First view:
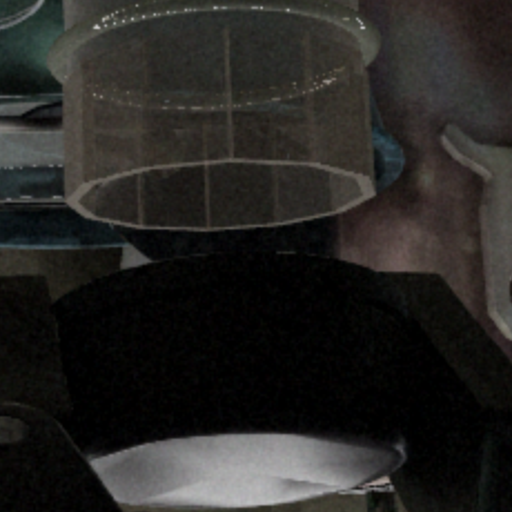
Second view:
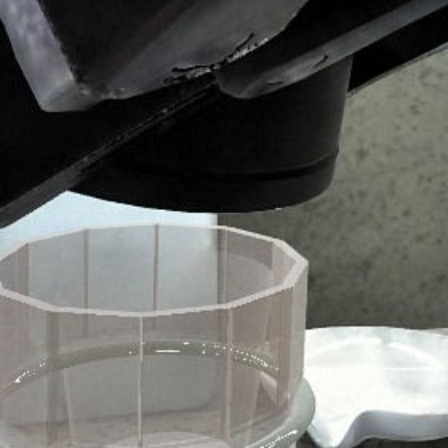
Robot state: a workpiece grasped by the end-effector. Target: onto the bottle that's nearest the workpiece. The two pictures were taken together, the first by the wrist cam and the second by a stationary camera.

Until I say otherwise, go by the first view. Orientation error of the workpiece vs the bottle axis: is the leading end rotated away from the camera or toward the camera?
away
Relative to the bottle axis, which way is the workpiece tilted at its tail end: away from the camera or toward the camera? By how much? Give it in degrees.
toward, 11.3 deg
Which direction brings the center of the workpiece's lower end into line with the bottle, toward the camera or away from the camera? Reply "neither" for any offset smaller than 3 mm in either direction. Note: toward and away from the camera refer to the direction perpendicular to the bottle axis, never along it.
neither
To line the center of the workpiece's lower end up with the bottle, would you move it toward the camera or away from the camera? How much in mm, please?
0 mm
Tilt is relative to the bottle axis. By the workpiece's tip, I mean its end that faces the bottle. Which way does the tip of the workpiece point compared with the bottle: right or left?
Left
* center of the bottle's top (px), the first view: (218, 198)
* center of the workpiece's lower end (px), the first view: (218, 319)
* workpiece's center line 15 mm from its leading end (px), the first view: (231, 448)
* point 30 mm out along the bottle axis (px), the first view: (229, 460)
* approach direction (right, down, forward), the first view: [0.00, -0.98, 0.22]
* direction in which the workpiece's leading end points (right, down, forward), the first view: [-0.02, -0.91, 0.41]
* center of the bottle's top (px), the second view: (150, 263)
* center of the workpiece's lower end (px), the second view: (154, 141)
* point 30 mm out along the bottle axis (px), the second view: (155, 1)
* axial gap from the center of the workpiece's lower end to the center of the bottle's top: 14 mm
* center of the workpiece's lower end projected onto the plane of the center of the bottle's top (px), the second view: (152, 261)
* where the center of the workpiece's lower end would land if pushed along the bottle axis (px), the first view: (213, 199)
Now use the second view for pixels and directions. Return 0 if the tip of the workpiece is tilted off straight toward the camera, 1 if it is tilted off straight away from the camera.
1
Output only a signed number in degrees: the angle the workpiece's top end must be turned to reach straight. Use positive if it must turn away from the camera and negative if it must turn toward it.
8.0
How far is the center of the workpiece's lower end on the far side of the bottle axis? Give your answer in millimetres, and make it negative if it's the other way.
+1
